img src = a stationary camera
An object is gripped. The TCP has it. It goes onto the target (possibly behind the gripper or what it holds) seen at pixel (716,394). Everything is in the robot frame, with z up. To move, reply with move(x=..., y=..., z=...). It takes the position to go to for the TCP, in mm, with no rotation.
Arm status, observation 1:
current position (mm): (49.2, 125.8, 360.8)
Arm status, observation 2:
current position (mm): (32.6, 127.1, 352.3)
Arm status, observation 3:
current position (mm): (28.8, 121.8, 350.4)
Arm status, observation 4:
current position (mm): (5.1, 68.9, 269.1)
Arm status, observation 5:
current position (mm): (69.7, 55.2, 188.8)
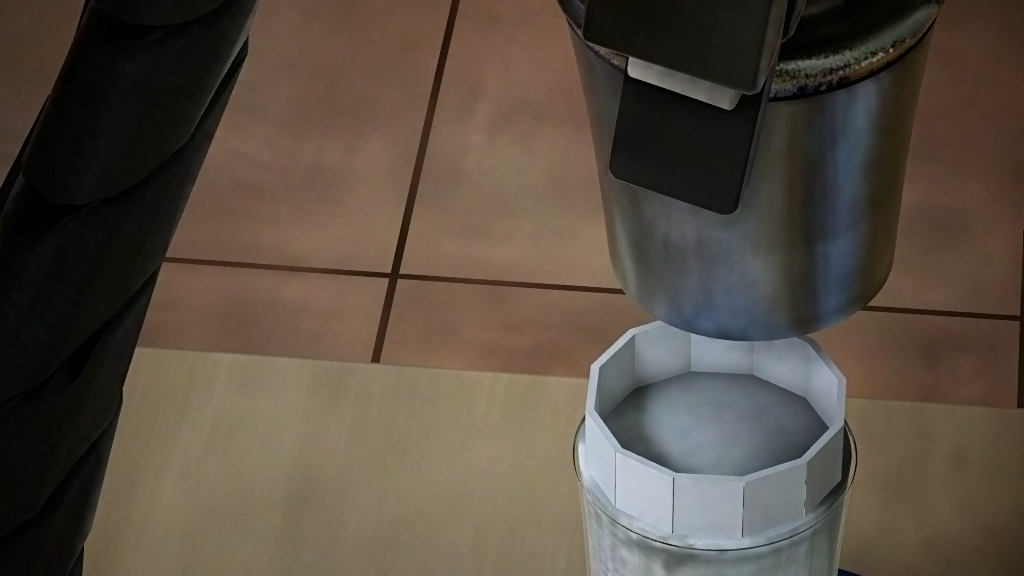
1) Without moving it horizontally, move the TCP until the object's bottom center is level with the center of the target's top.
move(x=69.7, y=55.2, z=176.2)
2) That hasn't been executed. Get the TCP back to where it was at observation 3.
move(x=28.8, y=121.8, z=350.4)
